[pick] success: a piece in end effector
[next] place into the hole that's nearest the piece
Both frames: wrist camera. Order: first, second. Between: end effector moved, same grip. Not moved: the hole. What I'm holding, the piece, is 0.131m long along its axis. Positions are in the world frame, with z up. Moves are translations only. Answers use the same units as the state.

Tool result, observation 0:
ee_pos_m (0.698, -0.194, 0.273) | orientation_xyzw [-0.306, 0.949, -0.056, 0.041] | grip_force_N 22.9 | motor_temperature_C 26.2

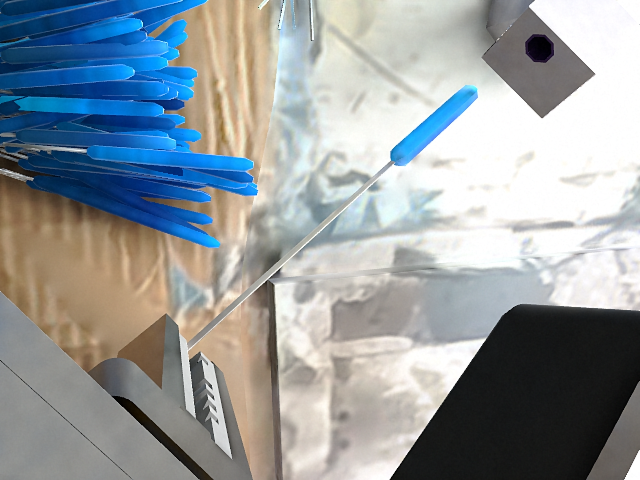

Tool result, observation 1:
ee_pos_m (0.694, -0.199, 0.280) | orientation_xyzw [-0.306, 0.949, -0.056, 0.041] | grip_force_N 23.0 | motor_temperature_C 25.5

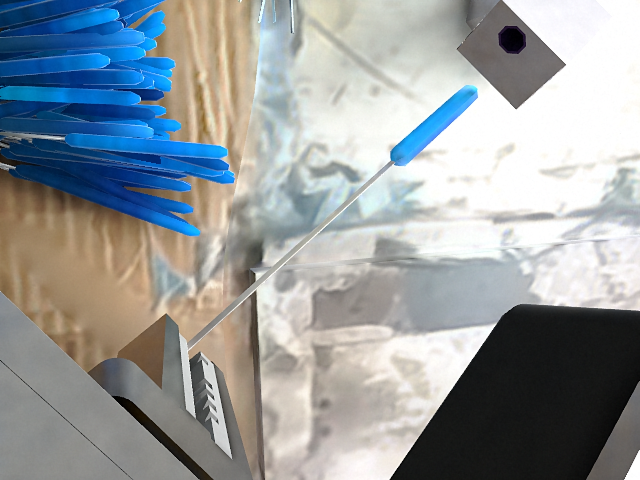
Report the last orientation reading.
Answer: [-0.306, 0.949, -0.056, 0.041]
